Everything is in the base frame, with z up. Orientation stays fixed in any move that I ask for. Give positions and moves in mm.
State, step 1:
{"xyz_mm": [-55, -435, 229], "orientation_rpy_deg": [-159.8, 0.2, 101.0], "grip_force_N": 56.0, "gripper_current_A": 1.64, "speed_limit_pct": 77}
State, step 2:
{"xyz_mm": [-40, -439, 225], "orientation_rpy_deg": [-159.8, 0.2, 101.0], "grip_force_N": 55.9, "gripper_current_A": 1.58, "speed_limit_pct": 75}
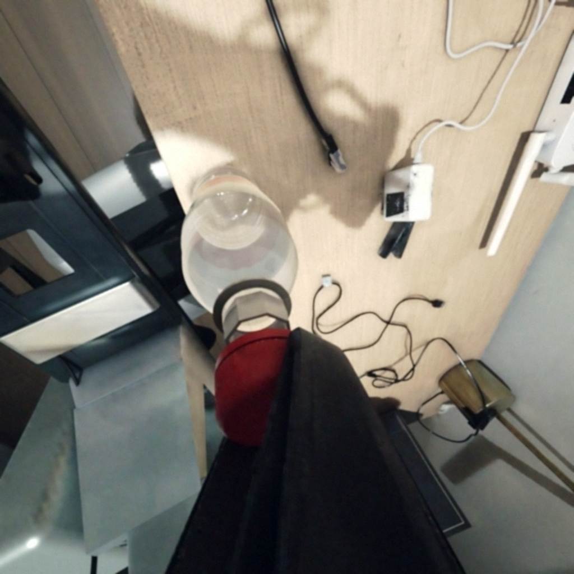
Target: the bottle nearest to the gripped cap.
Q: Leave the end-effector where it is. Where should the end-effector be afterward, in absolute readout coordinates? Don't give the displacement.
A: [-40, -439, 225]
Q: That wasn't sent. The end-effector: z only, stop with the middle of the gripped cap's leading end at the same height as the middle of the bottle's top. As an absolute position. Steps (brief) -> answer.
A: Now at [-40, -439, 225]
Move by [0, 0, -15]
x: -40 + 0 = -40
y: -439 + 0 = -439
z: 225 - 15 = 210
Answer: [-40, -439, 210]
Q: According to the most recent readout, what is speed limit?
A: 75%
